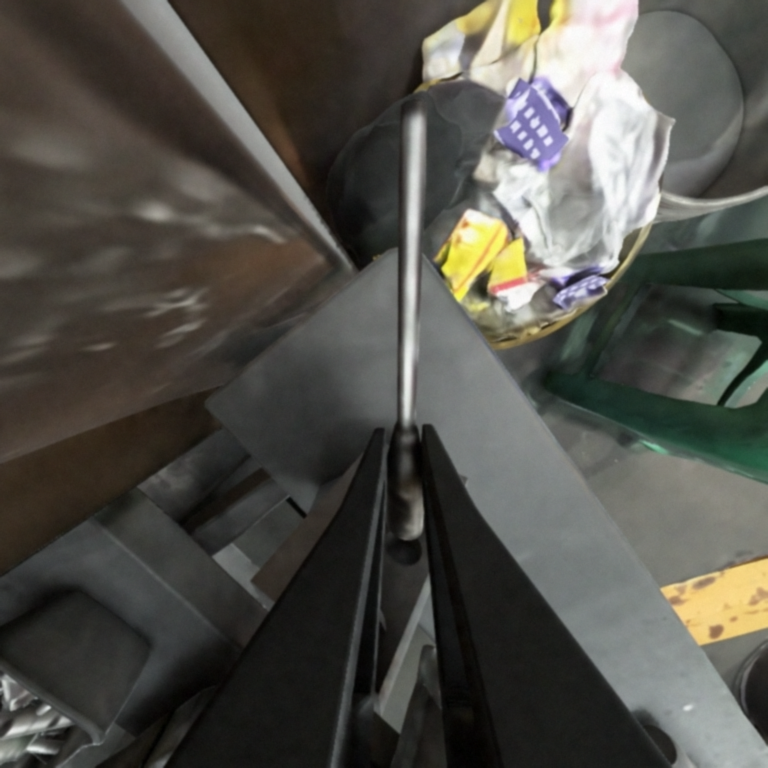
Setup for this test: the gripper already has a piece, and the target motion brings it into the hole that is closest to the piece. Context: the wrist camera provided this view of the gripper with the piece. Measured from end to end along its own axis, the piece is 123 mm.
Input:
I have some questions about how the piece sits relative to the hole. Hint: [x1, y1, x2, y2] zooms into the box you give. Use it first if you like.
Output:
[320, 430, 520, 630]
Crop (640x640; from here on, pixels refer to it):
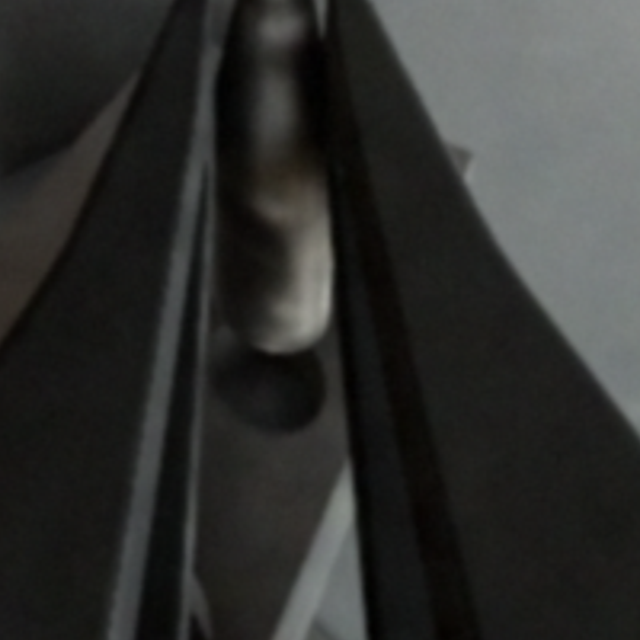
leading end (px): (268, 302)
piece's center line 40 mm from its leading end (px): (276, 49)
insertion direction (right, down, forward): [0.02, 0.85, 0.53]
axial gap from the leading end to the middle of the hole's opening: 6.6 mm
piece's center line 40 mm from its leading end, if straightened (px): (276, 71)
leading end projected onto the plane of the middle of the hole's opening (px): (267, 332)
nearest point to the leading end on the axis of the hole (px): (265, 342)
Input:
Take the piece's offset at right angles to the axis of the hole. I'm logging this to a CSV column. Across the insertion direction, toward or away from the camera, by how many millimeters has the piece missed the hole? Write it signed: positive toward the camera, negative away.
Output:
-4.9
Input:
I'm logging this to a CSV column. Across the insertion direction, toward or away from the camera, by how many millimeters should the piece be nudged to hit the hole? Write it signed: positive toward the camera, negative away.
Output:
4.9
